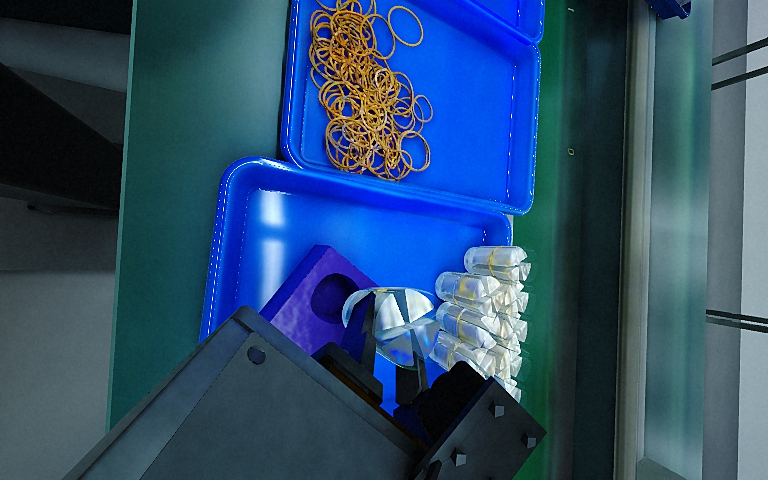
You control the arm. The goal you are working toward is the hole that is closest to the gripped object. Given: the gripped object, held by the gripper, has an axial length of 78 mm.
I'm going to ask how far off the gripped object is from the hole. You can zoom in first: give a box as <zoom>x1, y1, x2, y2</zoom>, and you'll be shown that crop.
<zoom>250, 220, 450, 420</zoom>
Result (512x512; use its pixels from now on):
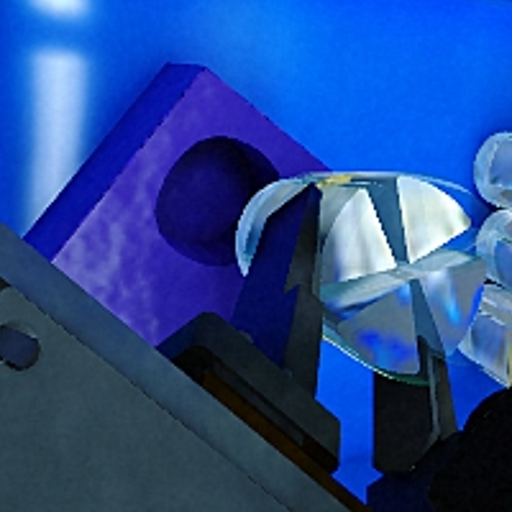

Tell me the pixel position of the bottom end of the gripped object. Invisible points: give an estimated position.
(290, 238)

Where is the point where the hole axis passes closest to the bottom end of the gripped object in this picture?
(240, 213)

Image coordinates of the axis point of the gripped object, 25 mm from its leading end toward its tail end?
(324, 247)

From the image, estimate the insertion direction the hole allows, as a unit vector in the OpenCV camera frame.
[-0.46, -0.01, 0.89]

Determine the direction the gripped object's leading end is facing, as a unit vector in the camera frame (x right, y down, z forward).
[-0.44, 0.13, 0.89]

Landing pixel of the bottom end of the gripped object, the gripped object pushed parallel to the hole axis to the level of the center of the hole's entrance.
(268, 224)

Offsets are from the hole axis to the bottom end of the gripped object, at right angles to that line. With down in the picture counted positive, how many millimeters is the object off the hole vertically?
9.3 mm

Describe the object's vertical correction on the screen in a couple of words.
Move it up

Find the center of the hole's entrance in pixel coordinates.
(221, 201)

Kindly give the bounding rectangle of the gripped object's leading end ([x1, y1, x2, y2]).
[234, 178, 343, 299]

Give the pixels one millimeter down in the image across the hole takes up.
3.1

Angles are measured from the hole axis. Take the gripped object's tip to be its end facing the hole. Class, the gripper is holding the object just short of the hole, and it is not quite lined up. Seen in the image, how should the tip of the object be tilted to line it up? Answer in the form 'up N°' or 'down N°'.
up 7.9°

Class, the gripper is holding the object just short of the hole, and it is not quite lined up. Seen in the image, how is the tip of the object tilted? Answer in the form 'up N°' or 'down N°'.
down 7.9°

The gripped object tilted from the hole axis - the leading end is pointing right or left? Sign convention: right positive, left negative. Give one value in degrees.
0.8

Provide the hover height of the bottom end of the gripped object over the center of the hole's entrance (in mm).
18.7
